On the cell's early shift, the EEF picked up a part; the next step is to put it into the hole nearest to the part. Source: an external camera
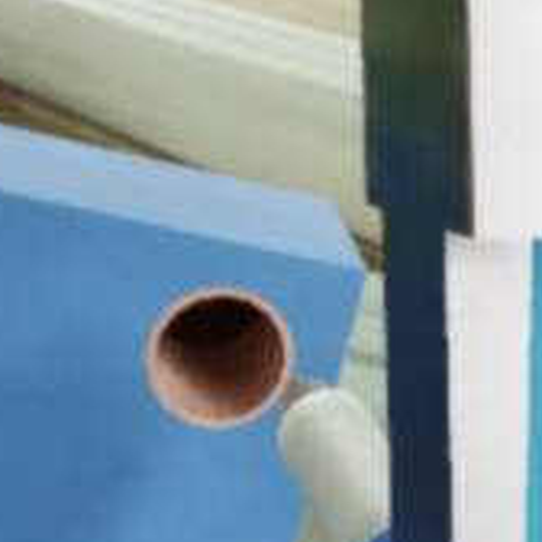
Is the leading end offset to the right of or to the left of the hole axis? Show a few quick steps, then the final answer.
Leading end at [292, 379], hole at [220, 358]
Gap along the axis ≈ 19.6 mm
Pushed straight in, it lands at [277, 334]
Its miss has a component of 61.0 px right
Scale that way ≈ 8.55 px/mm
Offset = 61.0 / 8.55 = 7.1 mm
Final answer: Right

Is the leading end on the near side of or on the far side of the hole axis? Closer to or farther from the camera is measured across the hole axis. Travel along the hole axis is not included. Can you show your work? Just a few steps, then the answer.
Leading end at [292, 379], hole at [220, 358]
Gap along the axis ≈ 19.6 mm
Pushed straight in, it lands at [277, 334]
Its miss has a component of 7.2 px to the near side
Scale that way ≈ 8.09 px/mm
Offset = 7.2 / 8.09 = 0.9 mm
Final answer: Near side

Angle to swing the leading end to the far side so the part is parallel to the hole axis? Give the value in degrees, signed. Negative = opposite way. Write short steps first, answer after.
If it were straight, the part would be seen about 17° from end-on
It's seen about 23° from end-on
Its rear end leans 23 - 17 = 6° to the far side, so its leading end points to the near side
Final answer: 6

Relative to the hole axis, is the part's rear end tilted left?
No
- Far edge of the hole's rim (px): [237, 417]
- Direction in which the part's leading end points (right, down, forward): [-0.34, -0.26, 0.90]
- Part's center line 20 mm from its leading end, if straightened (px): [310, 433]
